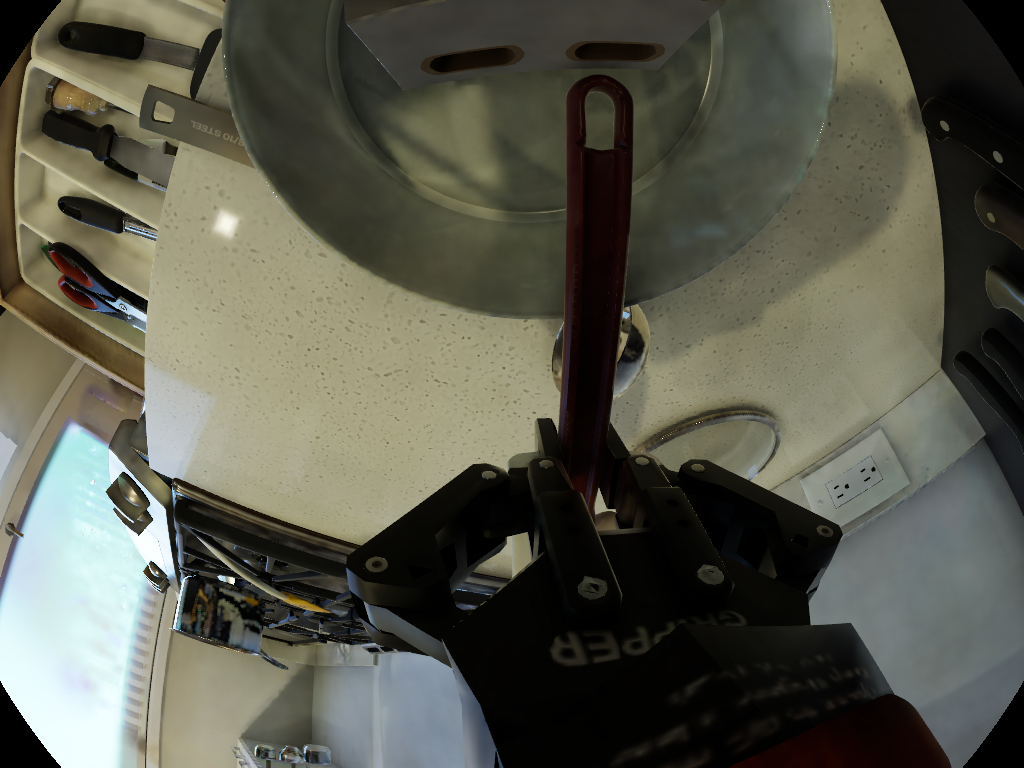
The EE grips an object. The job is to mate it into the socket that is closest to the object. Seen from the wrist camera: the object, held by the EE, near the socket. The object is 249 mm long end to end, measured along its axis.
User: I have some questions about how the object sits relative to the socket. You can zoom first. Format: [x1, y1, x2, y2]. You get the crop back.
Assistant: [460, 0, 750, 290]
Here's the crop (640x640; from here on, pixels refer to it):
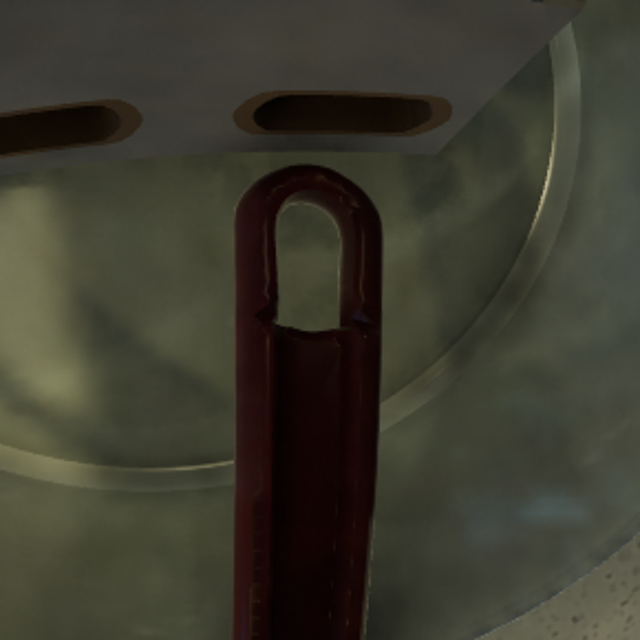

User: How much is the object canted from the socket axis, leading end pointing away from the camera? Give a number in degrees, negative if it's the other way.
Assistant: -3

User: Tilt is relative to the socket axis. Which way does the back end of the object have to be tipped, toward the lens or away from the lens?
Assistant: Toward the lens

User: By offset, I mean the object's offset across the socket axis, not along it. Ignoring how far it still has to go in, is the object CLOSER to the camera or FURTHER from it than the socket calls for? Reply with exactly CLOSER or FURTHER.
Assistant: FURTHER

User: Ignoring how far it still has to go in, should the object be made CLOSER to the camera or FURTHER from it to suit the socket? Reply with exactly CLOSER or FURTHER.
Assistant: CLOSER

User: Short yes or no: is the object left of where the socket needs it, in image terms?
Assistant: Yes

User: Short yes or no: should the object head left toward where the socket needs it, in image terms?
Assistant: No
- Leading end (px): [308, 165]
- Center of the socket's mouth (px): [344, 114]
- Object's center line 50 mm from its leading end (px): [303, 514]
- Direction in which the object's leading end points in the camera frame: [0.00, -0.90, -0.43]
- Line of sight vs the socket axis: 66°
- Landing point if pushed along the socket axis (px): [305, 146]
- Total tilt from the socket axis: 8°
